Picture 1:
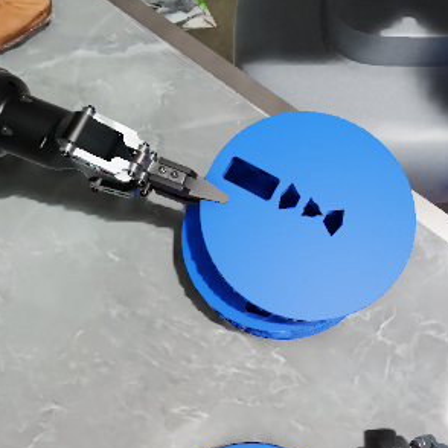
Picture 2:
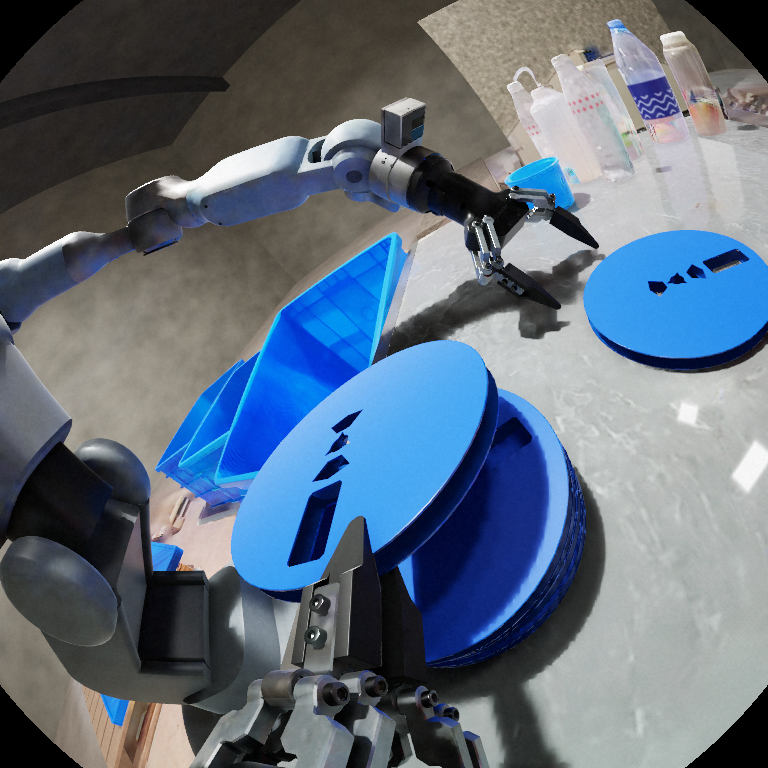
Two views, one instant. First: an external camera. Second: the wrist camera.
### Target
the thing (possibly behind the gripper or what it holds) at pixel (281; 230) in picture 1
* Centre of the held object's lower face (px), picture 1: (309, 213)
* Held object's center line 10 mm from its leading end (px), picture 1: (311, 209)
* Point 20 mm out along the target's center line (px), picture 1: (280, 223)
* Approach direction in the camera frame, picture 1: [-0.02, 0.35, 0.94]
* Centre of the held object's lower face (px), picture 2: (352, 457)
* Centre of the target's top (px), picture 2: (407, 504)
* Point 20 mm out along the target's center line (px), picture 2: (386, 488)
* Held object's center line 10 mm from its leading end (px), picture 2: (341, 445)
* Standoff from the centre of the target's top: 33.0 mm
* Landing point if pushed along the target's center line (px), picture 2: (386, 485)
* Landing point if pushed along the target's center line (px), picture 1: (308, 226)

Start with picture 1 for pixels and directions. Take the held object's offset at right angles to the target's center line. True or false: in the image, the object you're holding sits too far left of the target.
False

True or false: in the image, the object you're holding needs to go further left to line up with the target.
True

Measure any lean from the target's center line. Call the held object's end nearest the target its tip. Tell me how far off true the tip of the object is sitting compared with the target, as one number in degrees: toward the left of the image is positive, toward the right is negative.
8°

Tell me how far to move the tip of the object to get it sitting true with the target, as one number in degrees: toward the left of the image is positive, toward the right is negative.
-8°

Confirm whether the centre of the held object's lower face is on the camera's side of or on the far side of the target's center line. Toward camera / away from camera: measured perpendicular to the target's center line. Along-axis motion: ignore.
Far side

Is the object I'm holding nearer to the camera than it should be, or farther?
It's farther than it should be.

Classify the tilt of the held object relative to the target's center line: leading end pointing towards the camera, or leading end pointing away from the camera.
Away

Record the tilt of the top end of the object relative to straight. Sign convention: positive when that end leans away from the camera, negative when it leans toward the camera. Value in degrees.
-4°
